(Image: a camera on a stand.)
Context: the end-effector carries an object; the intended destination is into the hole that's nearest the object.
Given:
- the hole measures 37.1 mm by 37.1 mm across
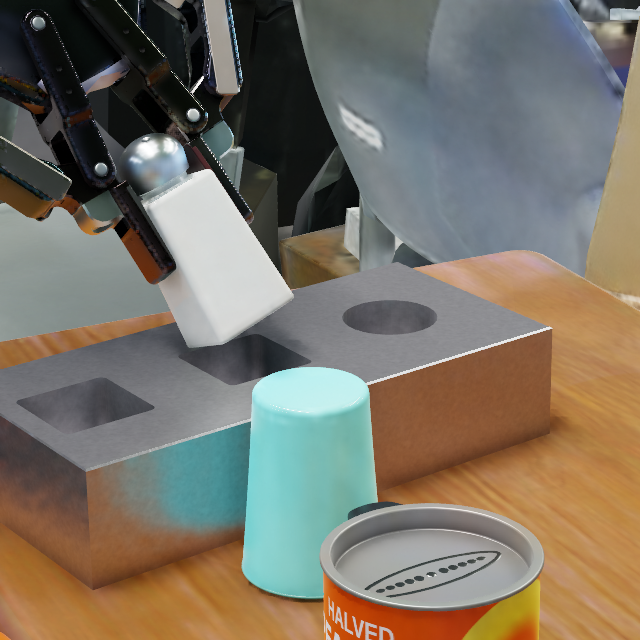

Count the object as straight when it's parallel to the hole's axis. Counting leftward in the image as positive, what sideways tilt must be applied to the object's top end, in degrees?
-27.1°
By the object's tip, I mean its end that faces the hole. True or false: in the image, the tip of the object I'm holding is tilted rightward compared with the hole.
True
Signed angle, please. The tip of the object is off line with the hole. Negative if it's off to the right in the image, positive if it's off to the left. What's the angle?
-27.1°
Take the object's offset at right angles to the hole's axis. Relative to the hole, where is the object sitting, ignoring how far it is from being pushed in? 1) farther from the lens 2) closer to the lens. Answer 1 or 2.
1
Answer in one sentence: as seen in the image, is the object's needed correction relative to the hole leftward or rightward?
Its needed correction is rightward.
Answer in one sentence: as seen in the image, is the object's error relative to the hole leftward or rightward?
Its error is leftward.
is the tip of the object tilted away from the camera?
no
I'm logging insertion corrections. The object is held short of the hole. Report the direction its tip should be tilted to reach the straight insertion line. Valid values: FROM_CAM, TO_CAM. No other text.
FROM_CAM
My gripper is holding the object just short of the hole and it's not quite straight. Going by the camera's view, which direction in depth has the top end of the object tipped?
Away from the camera
